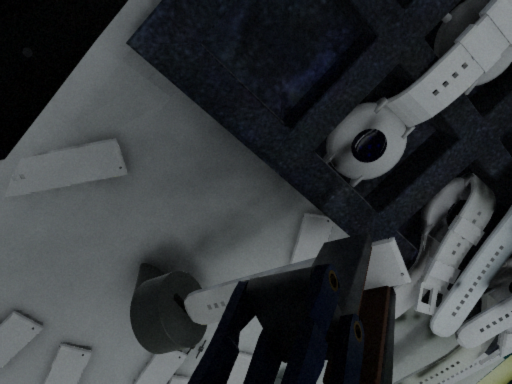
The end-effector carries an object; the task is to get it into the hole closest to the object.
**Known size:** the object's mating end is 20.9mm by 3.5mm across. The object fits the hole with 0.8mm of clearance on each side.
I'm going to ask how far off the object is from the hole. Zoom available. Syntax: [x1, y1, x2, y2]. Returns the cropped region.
[150, 260, 250, 360]
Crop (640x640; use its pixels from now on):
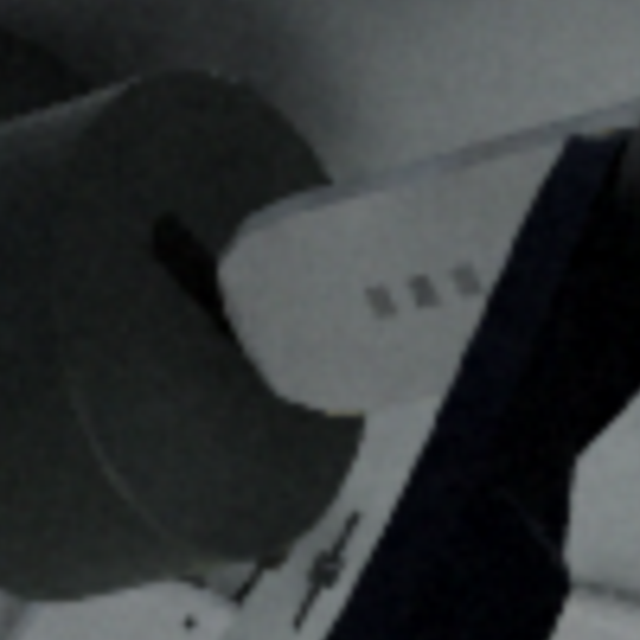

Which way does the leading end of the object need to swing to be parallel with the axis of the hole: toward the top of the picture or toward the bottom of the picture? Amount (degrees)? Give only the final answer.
down, 2 degrees

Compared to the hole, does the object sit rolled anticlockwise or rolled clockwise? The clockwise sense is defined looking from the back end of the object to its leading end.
clockwise

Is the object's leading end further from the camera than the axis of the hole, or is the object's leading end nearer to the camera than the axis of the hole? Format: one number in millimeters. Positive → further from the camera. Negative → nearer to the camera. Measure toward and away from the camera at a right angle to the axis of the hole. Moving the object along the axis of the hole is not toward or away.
-4.9

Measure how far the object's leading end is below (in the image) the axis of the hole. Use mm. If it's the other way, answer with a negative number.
2.2

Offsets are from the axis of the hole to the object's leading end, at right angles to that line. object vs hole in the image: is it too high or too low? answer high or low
low
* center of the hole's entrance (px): (227, 304)
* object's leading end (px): (238, 327)
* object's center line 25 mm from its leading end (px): (468, 272)
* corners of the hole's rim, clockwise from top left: (164, 203), (305, 358), (289, 403), (145, 247)
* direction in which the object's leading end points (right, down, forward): [-0.85, 0.32, 0.42]
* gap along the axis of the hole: 4.6 mm
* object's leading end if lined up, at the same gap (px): (266, 293)
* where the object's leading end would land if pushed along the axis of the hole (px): (198, 338)
